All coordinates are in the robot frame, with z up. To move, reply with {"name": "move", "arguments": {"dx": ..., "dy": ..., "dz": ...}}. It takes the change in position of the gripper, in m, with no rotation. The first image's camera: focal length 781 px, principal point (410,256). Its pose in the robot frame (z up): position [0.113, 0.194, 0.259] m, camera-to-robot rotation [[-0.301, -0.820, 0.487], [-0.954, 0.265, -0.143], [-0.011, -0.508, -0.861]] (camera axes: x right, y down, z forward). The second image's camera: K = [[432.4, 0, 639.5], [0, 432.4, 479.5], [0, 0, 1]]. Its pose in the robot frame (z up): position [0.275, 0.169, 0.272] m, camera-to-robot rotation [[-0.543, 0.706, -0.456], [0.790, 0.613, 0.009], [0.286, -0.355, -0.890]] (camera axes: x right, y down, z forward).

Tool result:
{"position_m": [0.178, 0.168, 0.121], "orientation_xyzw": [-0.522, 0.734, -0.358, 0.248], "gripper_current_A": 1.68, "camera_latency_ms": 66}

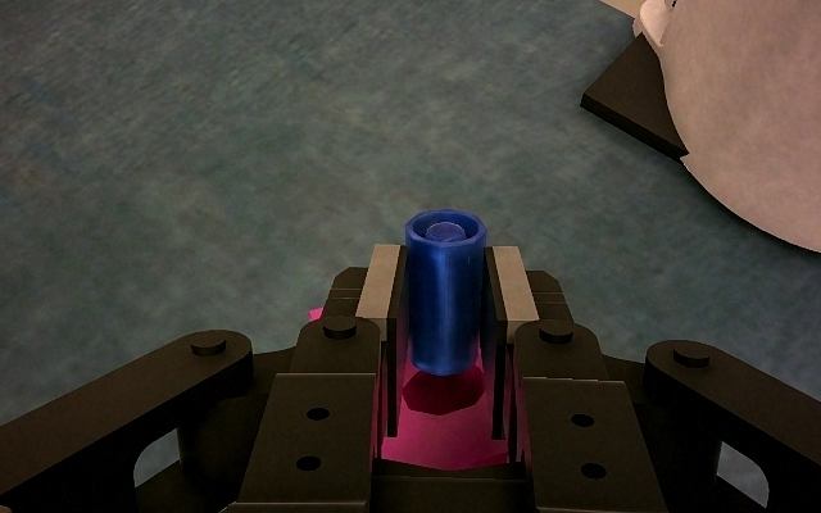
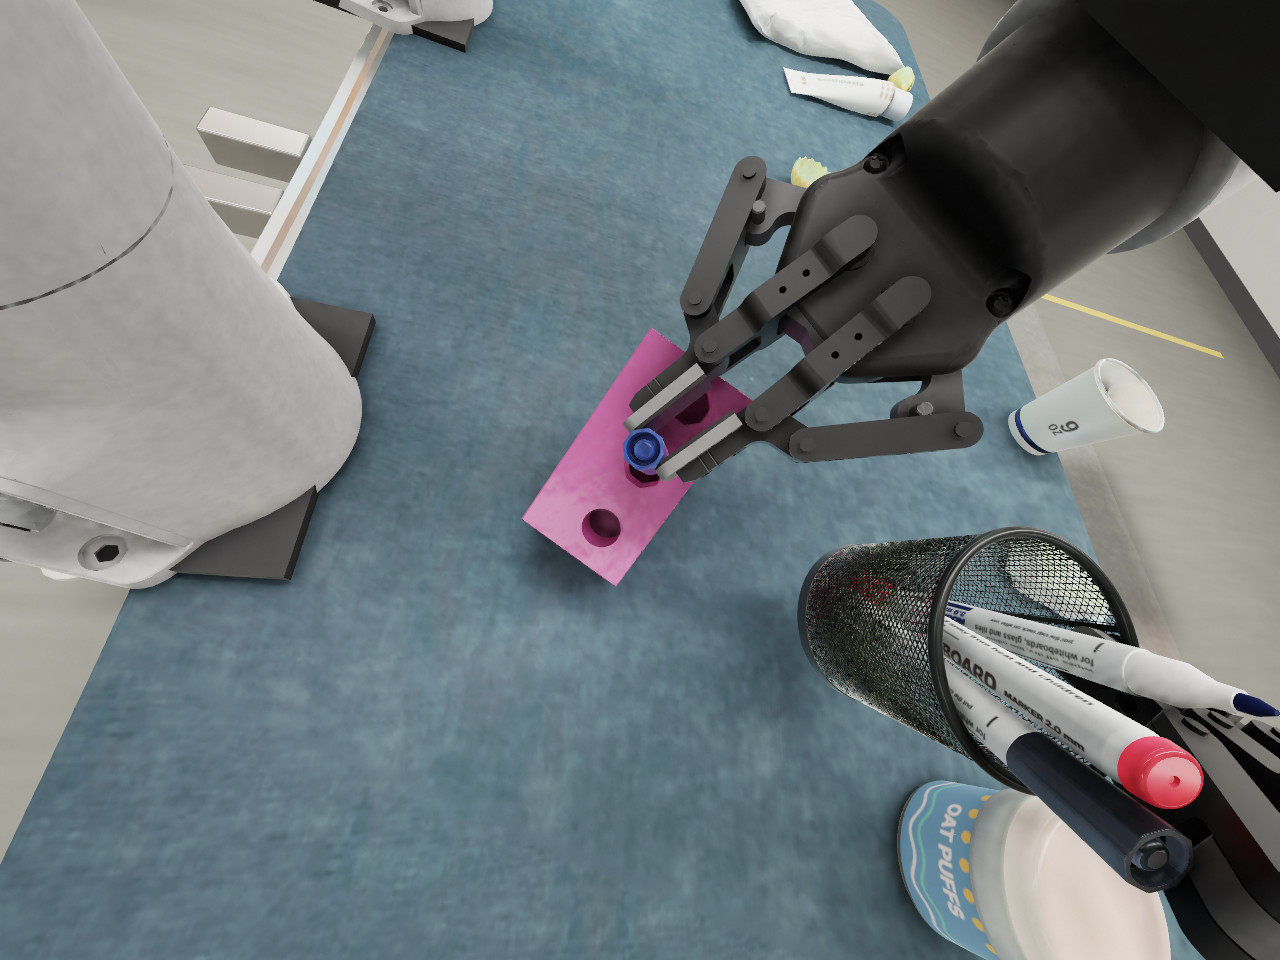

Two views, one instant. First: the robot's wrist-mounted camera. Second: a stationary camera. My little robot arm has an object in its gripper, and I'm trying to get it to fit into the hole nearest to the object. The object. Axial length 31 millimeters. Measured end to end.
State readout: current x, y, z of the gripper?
[0.178, 0.168, 0.121]

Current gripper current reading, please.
1.68 A

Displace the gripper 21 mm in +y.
{"name": "move", "arguments": {"dx": 0.000, "dy": 0.021, "dz": 0.000}}
